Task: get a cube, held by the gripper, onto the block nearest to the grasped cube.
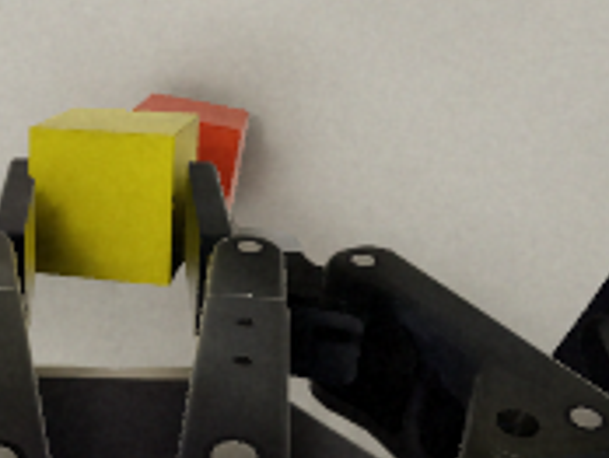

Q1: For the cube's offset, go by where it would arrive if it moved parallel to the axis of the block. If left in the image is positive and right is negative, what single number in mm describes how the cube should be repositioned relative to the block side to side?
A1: -4.4 mm
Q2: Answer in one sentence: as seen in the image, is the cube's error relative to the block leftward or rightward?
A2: Its error is leftward.
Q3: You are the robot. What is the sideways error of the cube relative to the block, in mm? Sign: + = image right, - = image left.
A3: -4.4 mm
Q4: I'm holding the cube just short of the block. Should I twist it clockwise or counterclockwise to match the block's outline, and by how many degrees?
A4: Clockwise, 8 degrees.
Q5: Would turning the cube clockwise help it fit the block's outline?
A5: Yes.
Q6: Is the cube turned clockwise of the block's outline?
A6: No.
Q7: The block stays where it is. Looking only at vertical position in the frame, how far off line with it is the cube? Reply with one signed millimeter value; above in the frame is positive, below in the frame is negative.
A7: +6.8 mm
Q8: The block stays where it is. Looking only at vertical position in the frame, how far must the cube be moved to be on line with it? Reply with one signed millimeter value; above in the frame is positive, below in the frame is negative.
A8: -6.8 mm
